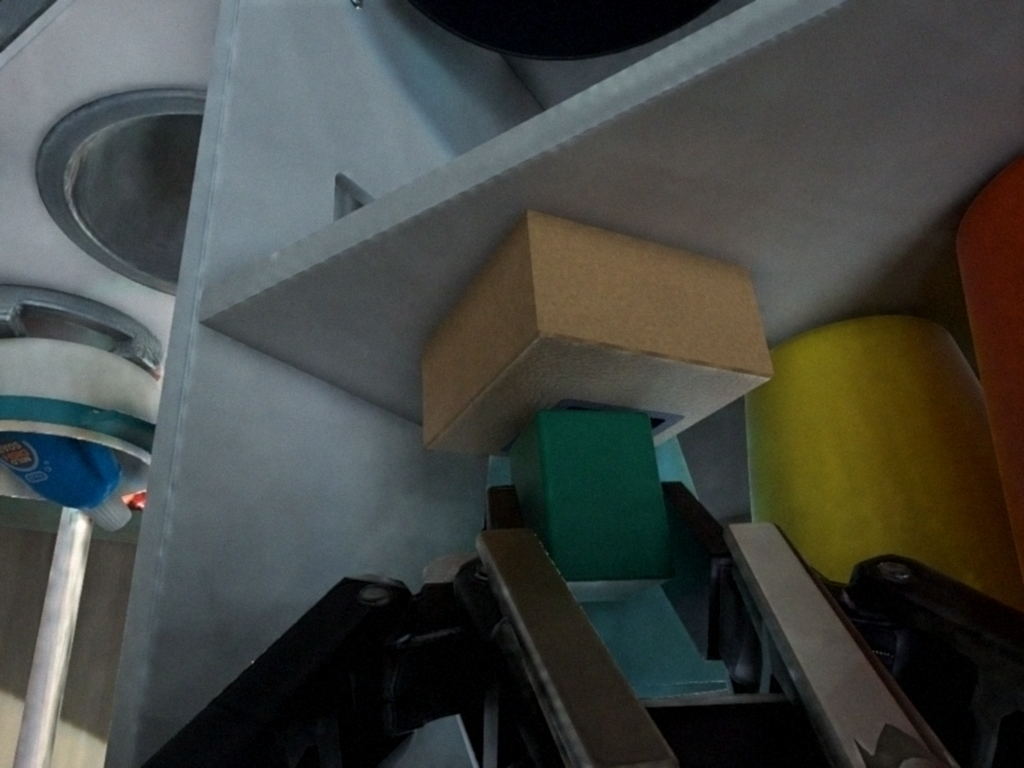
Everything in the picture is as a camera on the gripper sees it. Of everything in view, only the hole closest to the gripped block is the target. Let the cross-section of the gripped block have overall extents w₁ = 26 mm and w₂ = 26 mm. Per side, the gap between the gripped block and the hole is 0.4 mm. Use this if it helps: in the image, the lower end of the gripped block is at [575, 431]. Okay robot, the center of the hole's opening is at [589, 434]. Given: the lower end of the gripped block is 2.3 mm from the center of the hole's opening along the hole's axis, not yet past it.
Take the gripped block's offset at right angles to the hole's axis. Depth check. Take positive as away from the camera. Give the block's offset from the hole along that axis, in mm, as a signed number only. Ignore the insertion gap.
-8.8
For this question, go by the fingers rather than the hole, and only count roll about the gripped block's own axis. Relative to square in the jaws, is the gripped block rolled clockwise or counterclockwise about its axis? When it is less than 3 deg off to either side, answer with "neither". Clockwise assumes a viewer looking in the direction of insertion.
Clockwise
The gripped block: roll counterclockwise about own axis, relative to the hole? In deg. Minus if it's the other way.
+12
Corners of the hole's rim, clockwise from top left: [515, 448], [569, 405], [668, 419], [606, 458]
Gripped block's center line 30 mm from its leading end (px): [591, 563]
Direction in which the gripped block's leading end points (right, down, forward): [-0.07, -0.90, 0.42]
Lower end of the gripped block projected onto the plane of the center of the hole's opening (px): [574, 421]
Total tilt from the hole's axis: 1 deg
